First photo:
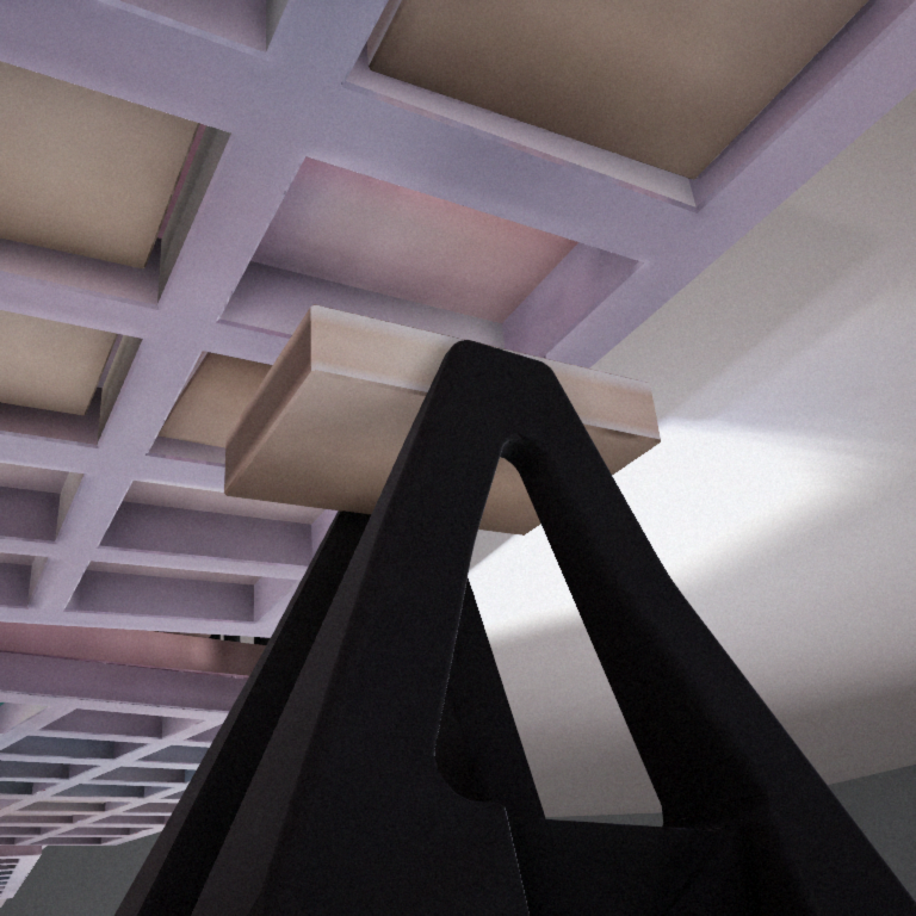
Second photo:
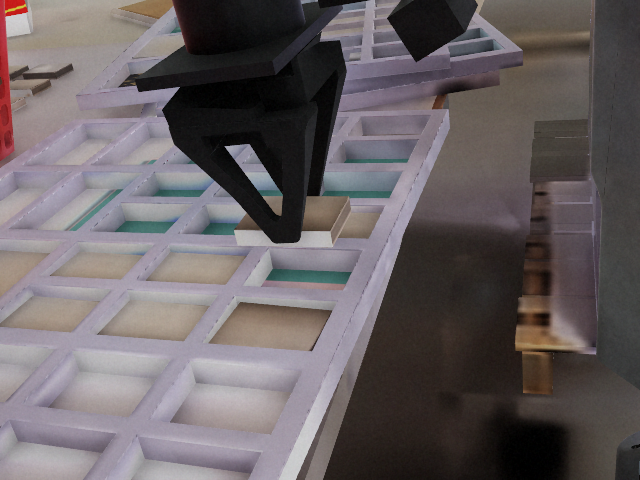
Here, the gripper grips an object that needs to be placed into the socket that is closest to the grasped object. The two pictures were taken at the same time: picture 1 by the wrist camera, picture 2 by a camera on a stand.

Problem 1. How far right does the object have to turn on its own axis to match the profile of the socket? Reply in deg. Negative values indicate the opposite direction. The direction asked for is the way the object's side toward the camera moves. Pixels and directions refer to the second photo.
-1

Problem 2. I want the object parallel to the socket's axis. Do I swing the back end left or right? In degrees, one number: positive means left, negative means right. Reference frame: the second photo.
-1

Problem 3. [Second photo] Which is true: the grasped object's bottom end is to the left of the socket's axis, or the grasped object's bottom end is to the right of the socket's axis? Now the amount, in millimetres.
left, 0.6 mm

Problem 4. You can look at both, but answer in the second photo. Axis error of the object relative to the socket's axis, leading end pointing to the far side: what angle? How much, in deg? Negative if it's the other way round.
1

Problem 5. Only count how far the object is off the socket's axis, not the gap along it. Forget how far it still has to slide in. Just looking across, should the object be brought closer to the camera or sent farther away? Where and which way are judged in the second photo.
closer

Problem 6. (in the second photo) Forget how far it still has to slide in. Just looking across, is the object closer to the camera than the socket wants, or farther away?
farther away
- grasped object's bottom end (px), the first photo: (434, 409)
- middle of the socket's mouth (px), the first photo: (426, 291)
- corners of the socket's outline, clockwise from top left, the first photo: (304, 156), (641, 260), (510, 385), (217, 321)
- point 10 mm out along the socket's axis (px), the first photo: (431, 343)
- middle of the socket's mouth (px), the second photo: (303, 267)
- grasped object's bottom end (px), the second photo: (295, 228)
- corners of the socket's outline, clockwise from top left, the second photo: (268, 247), (363, 250), (342, 290), (241, 285)
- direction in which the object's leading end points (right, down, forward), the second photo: [0.15, 0.86, 0.48]
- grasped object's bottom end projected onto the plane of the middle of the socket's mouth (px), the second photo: (302, 266)
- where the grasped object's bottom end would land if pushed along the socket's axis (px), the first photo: (423, 284)
